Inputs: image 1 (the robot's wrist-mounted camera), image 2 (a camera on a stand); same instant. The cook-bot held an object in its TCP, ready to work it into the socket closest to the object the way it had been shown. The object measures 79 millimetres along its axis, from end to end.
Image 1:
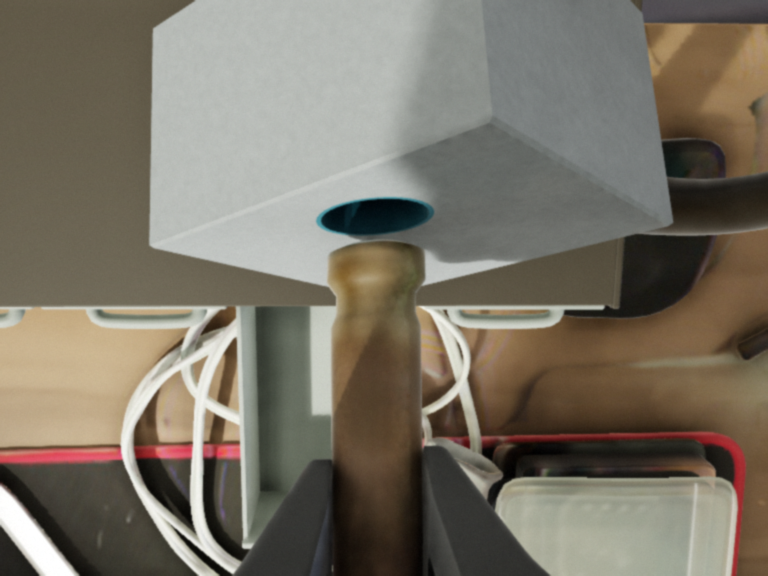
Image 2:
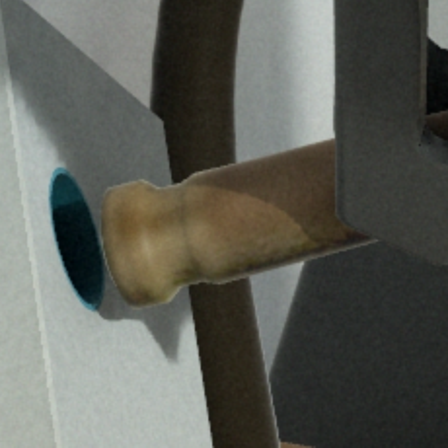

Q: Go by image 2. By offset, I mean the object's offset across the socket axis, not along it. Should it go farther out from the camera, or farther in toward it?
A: Farther in toward the camera, 1 mm.
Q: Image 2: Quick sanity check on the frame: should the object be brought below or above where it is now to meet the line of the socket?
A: Above
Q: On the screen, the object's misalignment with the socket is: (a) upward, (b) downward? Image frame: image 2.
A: (b) downward
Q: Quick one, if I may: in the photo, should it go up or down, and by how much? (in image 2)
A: Up, 3 mm
